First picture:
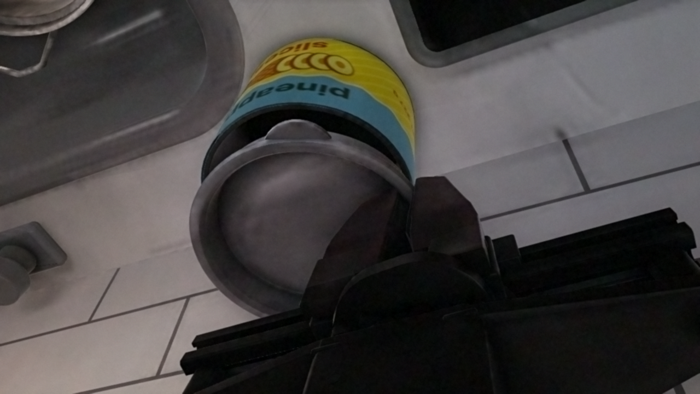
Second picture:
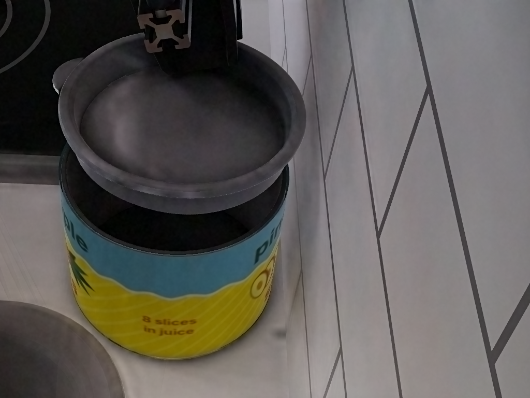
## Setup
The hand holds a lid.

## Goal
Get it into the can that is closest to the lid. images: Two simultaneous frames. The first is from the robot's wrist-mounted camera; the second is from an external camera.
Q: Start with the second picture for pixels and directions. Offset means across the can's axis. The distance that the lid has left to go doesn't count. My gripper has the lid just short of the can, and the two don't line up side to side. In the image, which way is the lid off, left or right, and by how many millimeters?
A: Right, 1.7 mm
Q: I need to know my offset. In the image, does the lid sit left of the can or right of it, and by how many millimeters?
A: Right of it, 1.7 mm
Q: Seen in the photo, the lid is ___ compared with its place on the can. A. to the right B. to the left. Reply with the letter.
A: A
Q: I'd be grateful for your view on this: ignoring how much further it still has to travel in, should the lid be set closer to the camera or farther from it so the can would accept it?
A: closer
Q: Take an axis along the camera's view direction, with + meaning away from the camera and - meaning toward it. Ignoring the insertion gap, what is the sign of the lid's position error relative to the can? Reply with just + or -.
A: +
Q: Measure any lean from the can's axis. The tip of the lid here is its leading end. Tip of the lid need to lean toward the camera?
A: No
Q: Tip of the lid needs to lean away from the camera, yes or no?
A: Yes
